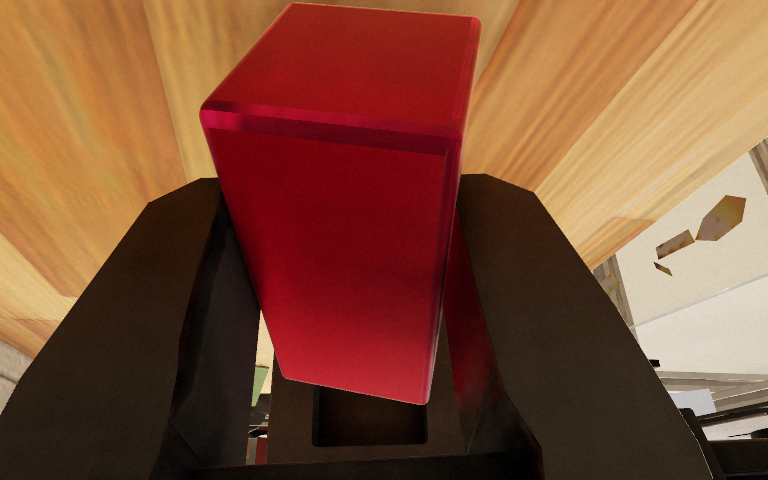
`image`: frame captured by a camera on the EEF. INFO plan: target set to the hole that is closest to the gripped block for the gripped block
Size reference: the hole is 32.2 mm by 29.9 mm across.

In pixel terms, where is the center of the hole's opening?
(369, 381)
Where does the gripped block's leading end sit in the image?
(370, 327)
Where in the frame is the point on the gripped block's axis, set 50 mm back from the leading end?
(360, 126)
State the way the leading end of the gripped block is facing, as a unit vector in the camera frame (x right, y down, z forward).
[0.01, 0.68, 0.73]
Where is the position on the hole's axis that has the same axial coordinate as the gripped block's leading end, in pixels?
(361, 346)
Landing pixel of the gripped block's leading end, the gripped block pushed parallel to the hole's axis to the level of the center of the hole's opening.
(375, 366)
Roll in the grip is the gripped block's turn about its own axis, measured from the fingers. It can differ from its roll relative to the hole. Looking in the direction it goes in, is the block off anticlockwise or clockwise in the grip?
clockwise
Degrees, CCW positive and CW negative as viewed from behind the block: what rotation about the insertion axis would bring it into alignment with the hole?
13°
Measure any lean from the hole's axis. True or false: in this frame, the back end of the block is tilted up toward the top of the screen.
True
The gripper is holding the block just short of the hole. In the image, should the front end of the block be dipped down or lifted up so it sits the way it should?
up
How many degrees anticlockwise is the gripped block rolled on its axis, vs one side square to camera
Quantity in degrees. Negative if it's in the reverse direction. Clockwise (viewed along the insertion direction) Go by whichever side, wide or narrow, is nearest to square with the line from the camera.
-15
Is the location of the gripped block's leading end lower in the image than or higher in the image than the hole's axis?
Higher
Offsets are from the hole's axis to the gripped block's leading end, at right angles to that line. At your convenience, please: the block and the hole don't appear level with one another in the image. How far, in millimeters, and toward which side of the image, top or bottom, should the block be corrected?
Toward the bottom, 4.0 mm
